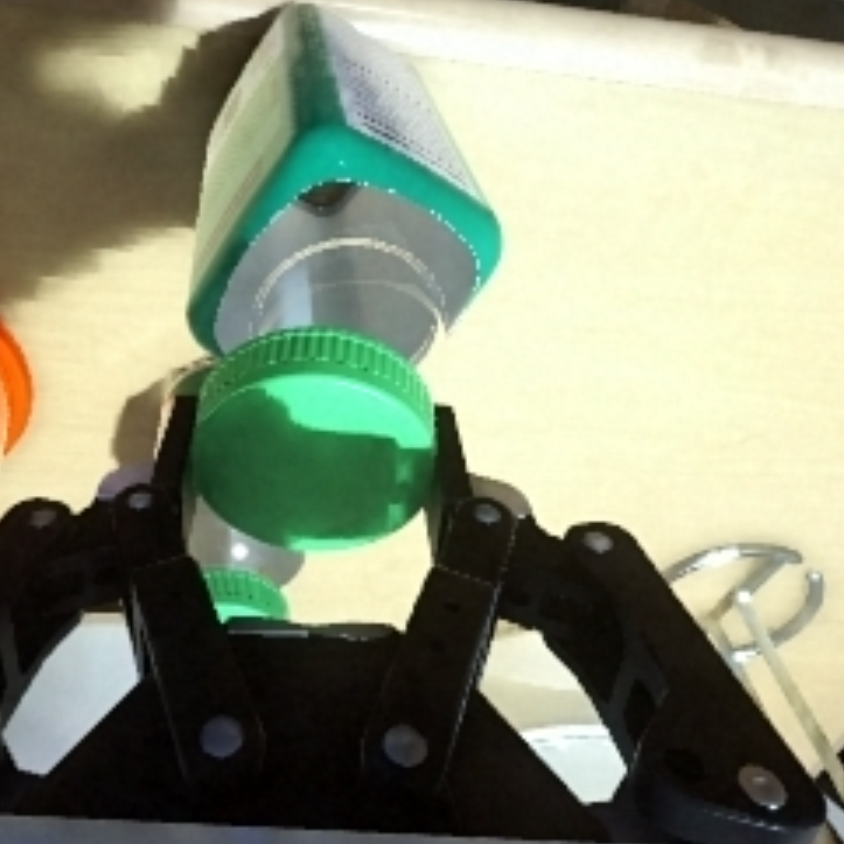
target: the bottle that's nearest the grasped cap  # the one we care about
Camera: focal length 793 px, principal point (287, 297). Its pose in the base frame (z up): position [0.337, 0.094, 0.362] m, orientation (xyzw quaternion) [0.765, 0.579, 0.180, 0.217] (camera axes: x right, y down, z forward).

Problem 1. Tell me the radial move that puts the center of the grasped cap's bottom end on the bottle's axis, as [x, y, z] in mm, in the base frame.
[0.0, 11.9, 0.0]
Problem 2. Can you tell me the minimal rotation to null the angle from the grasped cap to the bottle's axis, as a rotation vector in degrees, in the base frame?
[-5, 0, 0]
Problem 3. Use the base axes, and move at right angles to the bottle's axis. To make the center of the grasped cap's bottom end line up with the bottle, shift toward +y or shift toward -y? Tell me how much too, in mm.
+y, 12 mm
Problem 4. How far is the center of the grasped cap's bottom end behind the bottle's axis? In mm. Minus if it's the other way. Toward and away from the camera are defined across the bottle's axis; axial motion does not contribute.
2
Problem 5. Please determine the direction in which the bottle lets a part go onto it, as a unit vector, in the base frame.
[0.00, 0.00, -1.00]
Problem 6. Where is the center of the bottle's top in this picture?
(348, 328)
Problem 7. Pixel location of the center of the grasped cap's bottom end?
(314, 421)
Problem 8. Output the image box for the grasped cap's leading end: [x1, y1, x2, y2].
[197, 326, 434, 502]
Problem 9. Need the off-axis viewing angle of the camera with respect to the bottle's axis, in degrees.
35 deg
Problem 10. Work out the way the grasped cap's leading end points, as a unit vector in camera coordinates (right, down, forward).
[0.06, -0.56, 0.83]
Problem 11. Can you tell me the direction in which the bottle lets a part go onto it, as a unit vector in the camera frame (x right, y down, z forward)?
[-0.02, -0.54, 0.84]
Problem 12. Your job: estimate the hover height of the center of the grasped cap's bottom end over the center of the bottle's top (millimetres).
36 mm
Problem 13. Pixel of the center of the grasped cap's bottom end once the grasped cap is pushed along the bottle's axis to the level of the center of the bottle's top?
(308, 337)
